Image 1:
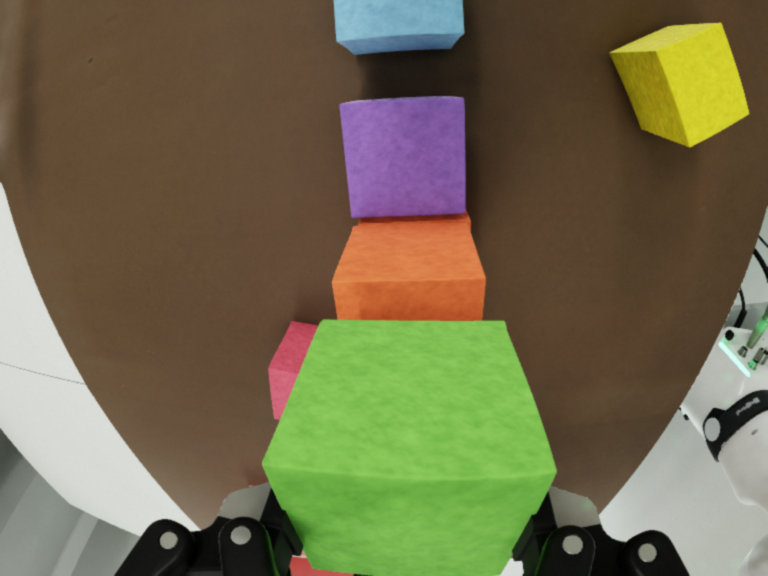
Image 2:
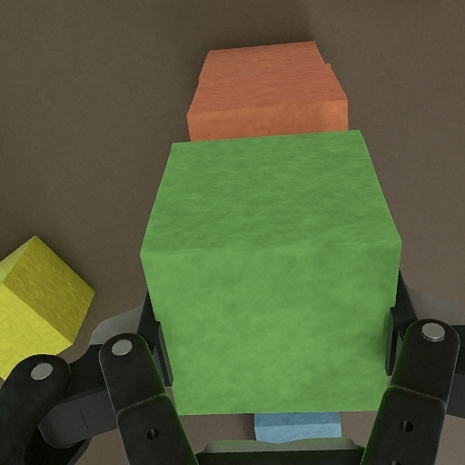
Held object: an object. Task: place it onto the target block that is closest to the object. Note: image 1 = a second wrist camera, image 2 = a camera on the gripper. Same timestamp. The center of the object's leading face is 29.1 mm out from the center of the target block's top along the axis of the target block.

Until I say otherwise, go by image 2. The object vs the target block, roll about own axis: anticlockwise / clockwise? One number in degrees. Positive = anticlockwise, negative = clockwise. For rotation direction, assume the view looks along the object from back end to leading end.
-1
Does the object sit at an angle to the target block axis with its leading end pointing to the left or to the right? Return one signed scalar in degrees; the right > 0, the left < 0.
-1
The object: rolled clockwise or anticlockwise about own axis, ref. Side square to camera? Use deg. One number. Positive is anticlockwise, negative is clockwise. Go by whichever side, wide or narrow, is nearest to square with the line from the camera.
1
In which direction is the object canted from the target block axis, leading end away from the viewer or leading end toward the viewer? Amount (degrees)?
5° toward
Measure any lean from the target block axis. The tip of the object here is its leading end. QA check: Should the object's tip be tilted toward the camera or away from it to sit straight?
The tip should be tilted 5° away from the camera.
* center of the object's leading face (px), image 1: (412, 390)
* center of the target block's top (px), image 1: (410, 342)
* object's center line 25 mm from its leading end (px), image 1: (411, 440)
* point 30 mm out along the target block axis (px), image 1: (409, 391)
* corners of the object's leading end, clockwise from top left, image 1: (322, 318), (505, 319), (483, 442), (340, 440)
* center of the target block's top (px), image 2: (271, 180)
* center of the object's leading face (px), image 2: (269, 214)
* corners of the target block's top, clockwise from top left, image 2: (184, 112), (349, 97), (349, 240), (206, 249)
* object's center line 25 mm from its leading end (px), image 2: (271, 256)
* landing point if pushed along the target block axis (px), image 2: (268, 180)
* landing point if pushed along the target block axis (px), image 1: (413, 342)
